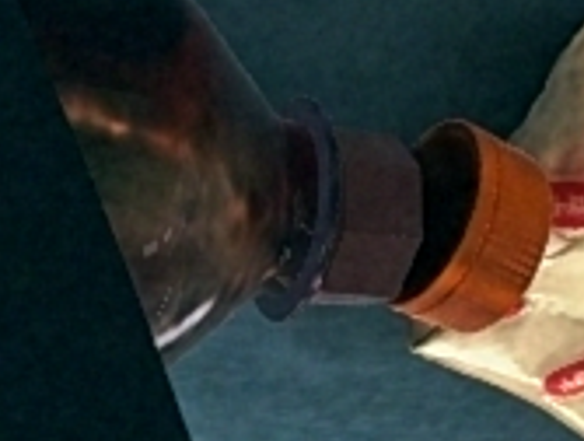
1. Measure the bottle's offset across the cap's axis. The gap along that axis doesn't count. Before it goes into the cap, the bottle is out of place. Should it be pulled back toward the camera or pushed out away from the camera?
Pushed out
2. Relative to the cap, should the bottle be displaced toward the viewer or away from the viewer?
Away from the viewer
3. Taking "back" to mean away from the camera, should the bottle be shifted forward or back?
back
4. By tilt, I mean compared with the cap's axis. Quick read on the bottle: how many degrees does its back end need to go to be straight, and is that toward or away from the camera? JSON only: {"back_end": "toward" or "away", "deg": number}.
{"back_end": "away", "deg": 2}
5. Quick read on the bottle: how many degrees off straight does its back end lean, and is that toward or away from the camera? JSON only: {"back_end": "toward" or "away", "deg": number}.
{"back_end": "toward", "deg": 2}
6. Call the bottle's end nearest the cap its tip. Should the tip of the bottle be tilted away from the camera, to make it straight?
No
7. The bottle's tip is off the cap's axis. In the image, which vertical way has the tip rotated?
Up
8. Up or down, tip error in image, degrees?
Up 15°
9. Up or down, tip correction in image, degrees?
Down 15°
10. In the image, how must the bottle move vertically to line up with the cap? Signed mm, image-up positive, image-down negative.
+3.9 mm
